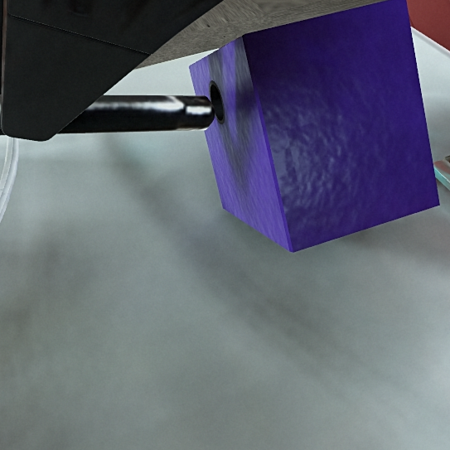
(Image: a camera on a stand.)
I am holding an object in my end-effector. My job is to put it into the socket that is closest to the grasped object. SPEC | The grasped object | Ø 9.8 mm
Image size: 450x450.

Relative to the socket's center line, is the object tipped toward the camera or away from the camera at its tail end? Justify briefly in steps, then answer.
If it were straight, the object would be seen about 75° from end-on
It's seen about 64° from end-on
Its tail end leans 75 - 64 = 11° toward the camera, so its leading end points away from the camera
Answer: Toward
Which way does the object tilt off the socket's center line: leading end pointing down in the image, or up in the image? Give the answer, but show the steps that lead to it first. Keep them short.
Leading end at [210, 112]
30 mm back along its center line: [108, 114]
If it were straight, that would be at [109, 139]
The difference has a component of 24.5 px up in the image
At about 3.71 px/mm, that's 24.5 / 3.71 = 6.6 mm
Its tail end leans asin(6.6 / 30) = 13° that way, so its leading end points down in the image
Answer: Down
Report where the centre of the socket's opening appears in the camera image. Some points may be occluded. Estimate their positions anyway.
[216, 102]
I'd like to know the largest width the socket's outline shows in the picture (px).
37 px
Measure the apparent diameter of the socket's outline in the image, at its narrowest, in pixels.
10 px
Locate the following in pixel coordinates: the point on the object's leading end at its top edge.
[209, 97]
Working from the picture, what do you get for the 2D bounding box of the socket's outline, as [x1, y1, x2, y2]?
[210, 84, 223, 120]
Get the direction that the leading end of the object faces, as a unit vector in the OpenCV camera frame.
[0.93, -0.06, 0.37]
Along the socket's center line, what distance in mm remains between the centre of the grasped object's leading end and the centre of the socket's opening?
3.0 mm
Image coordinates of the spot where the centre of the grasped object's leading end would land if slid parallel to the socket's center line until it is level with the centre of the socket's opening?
[219, 110]
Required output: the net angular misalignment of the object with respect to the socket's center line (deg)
17°
